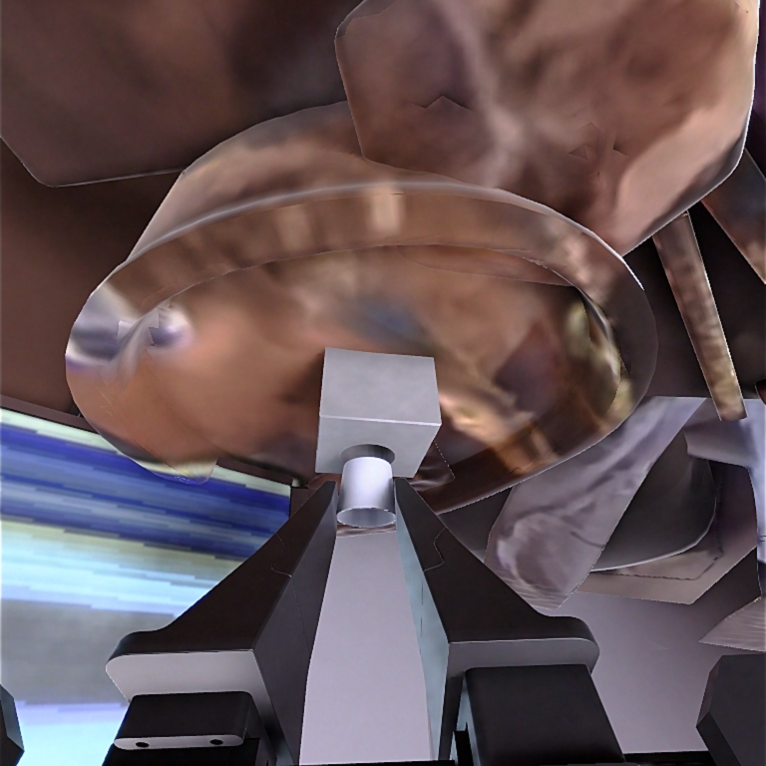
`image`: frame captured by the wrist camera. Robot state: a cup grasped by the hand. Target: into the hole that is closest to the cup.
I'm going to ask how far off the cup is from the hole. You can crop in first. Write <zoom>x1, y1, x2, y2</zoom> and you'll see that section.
<zoom>300, 390, 440, 530</zoom>
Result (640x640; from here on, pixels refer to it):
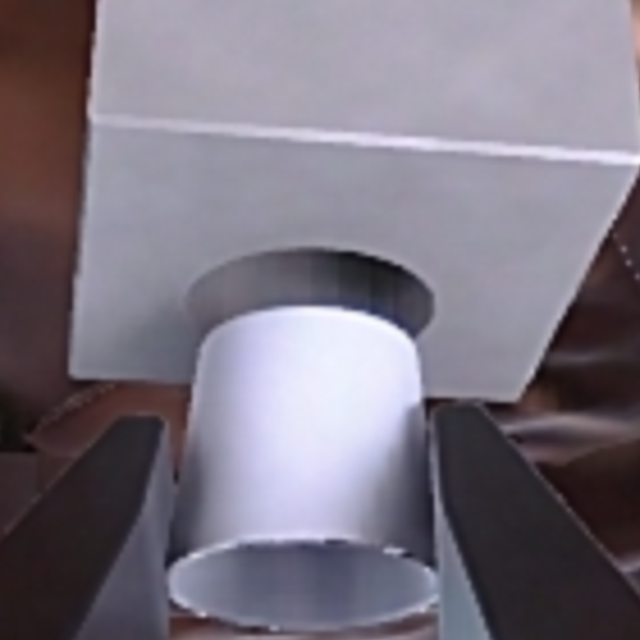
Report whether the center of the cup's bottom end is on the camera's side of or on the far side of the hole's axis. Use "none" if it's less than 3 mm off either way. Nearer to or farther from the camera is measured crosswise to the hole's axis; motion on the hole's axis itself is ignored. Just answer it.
Camera's side
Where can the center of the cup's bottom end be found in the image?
(308, 352)
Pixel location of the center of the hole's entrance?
(309, 309)
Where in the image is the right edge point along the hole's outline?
(436, 309)
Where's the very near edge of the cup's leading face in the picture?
(309, 302)
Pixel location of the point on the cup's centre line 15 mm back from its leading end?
(305, 530)
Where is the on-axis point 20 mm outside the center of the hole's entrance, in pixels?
(308, 535)
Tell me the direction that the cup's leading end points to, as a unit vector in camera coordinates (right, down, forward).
[0.00, -0.81, 0.59]
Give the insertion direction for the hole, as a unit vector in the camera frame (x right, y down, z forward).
[-0.02, -0.80, 0.61]
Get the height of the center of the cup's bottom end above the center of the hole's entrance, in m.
0.006 m
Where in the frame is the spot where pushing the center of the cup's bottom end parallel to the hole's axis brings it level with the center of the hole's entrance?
(309, 286)
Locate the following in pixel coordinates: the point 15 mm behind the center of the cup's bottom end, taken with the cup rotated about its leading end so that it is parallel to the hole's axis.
(307, 528)
